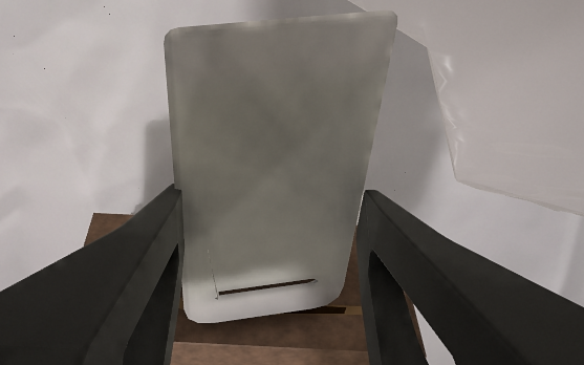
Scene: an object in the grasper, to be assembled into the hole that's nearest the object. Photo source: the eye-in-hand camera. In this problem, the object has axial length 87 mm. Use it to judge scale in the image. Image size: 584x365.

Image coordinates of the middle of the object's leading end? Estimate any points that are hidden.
(263, 316)

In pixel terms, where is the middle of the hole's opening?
(264, 309)

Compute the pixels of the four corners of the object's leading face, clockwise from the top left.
(200, 324), (325, 306), (325, 308), (200, 326)

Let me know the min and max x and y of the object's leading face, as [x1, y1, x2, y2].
[200, 306, 325, 326]

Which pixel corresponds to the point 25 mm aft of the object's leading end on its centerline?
(268, 255)

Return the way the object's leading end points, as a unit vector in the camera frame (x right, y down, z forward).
[0.00, 0.74, 0.67]

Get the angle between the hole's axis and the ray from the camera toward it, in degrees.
39

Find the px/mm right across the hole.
3.5

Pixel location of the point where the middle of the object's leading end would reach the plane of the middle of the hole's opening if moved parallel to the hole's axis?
(263, 323)

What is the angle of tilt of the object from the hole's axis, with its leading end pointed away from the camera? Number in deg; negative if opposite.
1

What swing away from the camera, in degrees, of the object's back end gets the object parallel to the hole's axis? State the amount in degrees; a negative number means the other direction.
1

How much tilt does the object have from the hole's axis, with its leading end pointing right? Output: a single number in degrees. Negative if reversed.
1

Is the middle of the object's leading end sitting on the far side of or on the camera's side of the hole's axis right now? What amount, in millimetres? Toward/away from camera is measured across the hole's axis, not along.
4.9 mm to the camera's side
